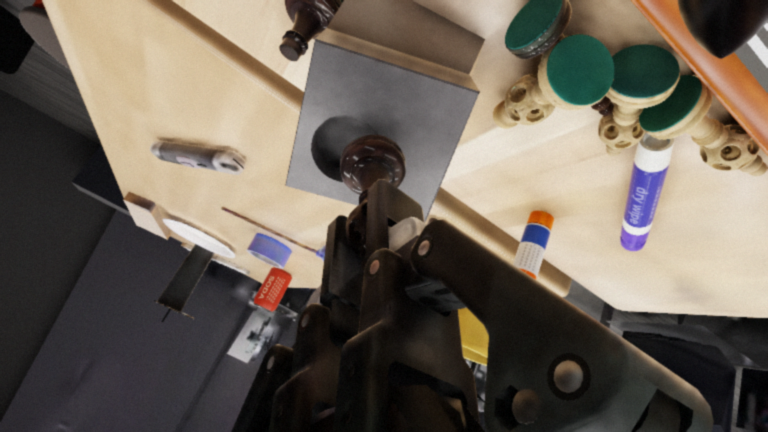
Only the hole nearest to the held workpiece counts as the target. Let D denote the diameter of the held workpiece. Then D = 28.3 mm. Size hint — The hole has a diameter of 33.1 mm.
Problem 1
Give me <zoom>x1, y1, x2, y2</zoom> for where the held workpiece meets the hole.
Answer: <zoom>290, 10, 540, 260</zoom>
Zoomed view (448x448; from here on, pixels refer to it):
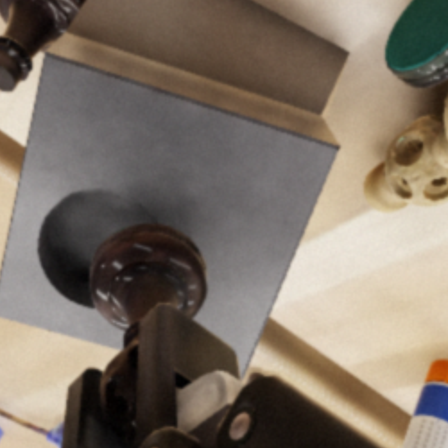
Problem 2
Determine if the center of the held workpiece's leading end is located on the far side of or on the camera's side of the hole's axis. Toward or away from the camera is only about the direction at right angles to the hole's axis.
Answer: Camera's side
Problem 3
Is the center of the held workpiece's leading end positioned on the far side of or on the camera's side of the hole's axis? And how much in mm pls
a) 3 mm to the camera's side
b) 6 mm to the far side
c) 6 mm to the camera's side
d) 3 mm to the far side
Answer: a
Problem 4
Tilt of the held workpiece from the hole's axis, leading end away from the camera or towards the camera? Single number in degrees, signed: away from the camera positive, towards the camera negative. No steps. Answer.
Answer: -9.0
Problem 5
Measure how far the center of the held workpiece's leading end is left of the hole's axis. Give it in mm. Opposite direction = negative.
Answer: -12
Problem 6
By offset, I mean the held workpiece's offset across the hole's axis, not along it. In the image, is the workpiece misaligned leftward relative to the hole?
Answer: No
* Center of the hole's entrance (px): [101, 252]
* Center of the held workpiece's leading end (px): [148, 271]
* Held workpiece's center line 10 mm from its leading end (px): [148, 295]
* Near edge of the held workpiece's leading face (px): [160, 221]
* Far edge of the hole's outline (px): [91, 309]
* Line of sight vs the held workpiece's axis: 33.7°
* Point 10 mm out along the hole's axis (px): [97, 267]
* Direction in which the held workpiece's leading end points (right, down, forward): [-0.04, -0.65, 0.76]
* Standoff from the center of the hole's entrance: 13 mm
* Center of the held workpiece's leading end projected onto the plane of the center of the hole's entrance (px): [150, 251]
